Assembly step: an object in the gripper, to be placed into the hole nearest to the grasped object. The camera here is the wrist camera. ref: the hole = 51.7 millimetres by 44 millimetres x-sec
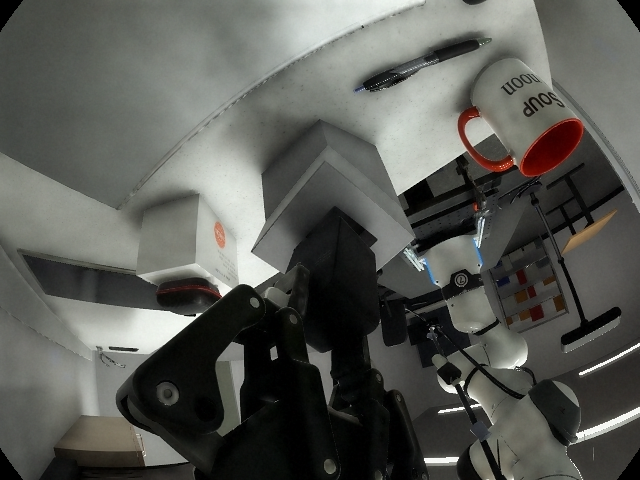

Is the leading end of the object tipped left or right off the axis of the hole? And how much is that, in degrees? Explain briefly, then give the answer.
Leading end at (334, 248)
50 mm back along its center line: (328, 294)
If it were straight, that would be at (332, 294)
The difference has a component of 4.7 px left
At about 1.66 px/mm, that's 4.7 / 1.66 = 2.8 mm
Its back end leans asin(2.8 / 50) = 3° that way, so its leading end points right
Answer: Right, 3°
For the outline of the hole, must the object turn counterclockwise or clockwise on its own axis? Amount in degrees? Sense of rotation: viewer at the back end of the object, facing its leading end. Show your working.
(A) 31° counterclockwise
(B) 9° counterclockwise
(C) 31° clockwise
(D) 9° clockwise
Across its leading end, its midline runs from (316, 230) to (350, 265)
Matched to the hole, that would run from (313, 233) to (353, 263)
So it's rolled about 9° clockwise
Answer: B
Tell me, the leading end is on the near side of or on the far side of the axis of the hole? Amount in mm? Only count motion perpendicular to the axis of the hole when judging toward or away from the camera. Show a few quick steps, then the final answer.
Leading end at (334, 248), hole at (334, 245)
Gap along the axis ≈ 4.6 mm
Pushed straight in, it lands at (334, 245)
Its miss has a component of 0.2 px to the far side
Scale that way ≈ 1.09 px/mm
Offset = 0.2 / 1.09 = 0.2 mm
Answer: Far side, 0.2 mm
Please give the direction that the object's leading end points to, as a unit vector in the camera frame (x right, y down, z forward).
[0.12, -0.52, 0.84]
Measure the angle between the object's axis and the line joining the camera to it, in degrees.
34°
